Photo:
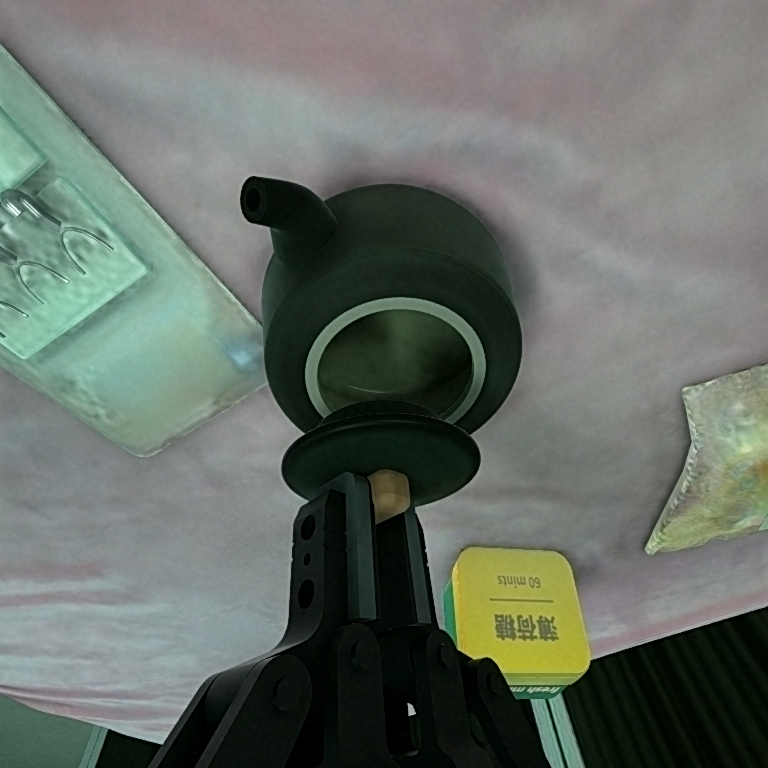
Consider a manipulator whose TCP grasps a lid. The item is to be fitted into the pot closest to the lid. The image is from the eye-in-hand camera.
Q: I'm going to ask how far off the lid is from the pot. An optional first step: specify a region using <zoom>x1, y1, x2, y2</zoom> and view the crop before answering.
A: <zoom>250, 220, 570, 540</zoom>
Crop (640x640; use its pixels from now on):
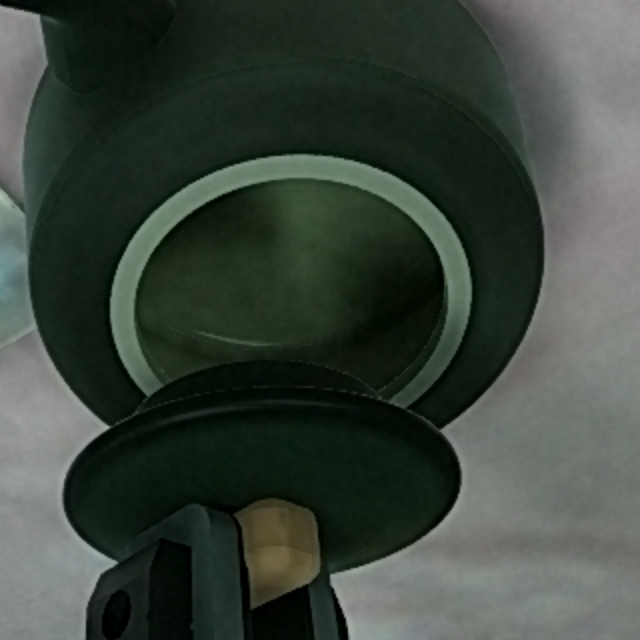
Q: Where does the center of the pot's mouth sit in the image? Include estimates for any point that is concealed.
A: (292, 319)
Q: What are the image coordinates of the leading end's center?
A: (259, 434)
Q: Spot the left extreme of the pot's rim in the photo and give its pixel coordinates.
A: (135, 335)
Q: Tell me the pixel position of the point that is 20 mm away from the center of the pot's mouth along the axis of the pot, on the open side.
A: (303, 403)
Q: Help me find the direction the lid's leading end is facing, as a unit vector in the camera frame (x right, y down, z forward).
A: [-0.06, -0.79, 0.61]
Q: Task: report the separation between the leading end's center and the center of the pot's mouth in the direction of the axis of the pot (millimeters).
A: 11.0 mm
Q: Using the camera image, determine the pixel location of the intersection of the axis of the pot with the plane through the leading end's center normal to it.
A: (298, 363)
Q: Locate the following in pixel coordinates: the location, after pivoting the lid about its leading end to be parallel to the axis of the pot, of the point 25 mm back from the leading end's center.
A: (268, 560)
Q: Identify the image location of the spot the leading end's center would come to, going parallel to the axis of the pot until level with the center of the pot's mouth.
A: (256, 388)
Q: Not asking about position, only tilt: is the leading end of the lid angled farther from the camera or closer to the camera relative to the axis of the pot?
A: Closer
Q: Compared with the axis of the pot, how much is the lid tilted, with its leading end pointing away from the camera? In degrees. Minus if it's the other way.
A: -15
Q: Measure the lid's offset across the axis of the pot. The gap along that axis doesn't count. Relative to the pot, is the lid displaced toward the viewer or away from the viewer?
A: Away from the viewer
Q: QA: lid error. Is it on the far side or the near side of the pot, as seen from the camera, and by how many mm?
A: Far side, 14.0 mm
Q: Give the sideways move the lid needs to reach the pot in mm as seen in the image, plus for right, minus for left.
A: +7.2 mm
